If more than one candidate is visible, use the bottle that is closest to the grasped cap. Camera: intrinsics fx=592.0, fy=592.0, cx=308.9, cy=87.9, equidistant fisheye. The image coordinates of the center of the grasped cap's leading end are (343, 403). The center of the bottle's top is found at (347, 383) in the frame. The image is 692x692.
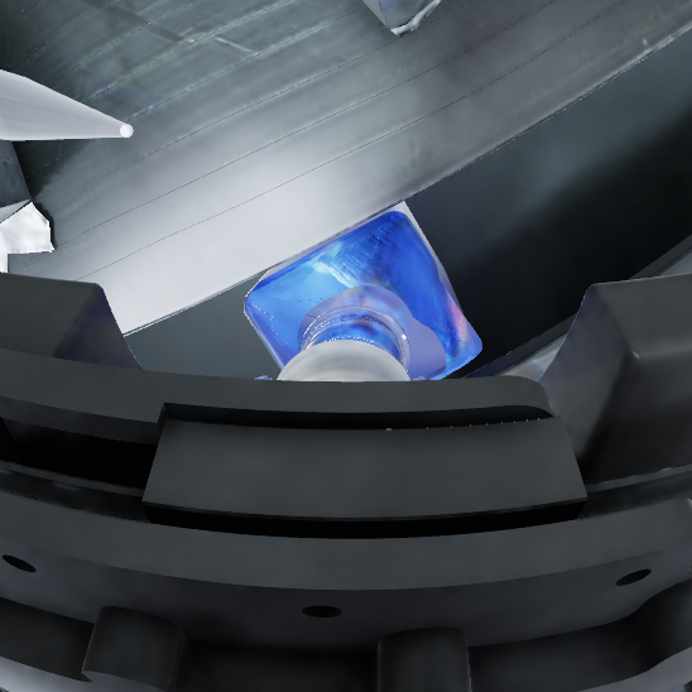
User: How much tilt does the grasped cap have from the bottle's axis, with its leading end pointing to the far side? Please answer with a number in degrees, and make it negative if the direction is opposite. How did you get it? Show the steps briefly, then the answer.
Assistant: Leading end at (343, 403)
10 mm back along its center line: (343, 418)
If it were straight, that would be at (340, 418)
The difference has a component of 0.4 px to the near side
At about 3.14 px/mm, that's 0.4 / 3.14 = 0.1 mm
Its rear end leans asin(0.1 / 10) = 1° that way, so its leading end points to the far side
Final answer: 1

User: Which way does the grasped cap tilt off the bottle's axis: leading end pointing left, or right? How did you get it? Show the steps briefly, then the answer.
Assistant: Leading end at (343, 403)
10 mm back along its center line: (343, 418)
If it were straight, that would be at (340, 418)
The difference has a component of 2.5 px right
At about 3.7 px/mm, that's 2.5 / 3.7 = 0.7 mm
Its rear end leans asin(0.7 / 10) = 4° that way, so its leading end points left
Final answer: Left
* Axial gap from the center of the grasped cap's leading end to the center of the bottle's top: 14.3 mm
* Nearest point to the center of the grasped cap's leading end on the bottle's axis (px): (343, 402)
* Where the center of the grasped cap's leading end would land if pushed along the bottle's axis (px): (346, 384)
